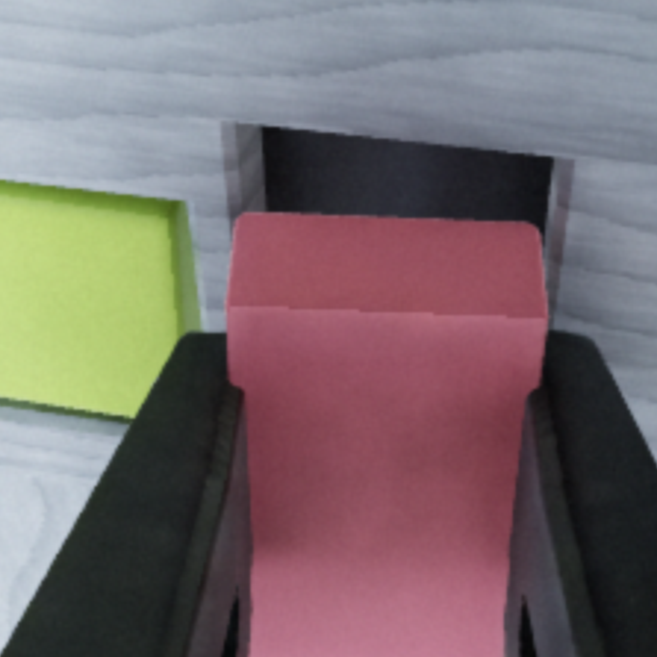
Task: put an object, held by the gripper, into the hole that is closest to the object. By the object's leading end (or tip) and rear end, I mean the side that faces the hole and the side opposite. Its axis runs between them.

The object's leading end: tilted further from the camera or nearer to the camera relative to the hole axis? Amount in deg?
5 deg further

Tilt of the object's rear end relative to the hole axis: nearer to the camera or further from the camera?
Nearer

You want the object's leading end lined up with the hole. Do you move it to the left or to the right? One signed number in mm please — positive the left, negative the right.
-0.2

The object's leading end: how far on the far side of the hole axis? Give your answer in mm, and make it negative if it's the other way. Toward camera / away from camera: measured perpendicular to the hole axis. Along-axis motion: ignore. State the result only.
-0.1

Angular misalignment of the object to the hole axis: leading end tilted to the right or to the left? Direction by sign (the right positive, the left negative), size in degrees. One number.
-6
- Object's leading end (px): (379, 422)
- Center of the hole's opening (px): (391, 346)
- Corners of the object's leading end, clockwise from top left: (235, 205), (540, 216), (495, 598), (251, 586)
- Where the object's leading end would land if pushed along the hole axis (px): (389, 345)
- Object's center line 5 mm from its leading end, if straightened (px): (370, 492)
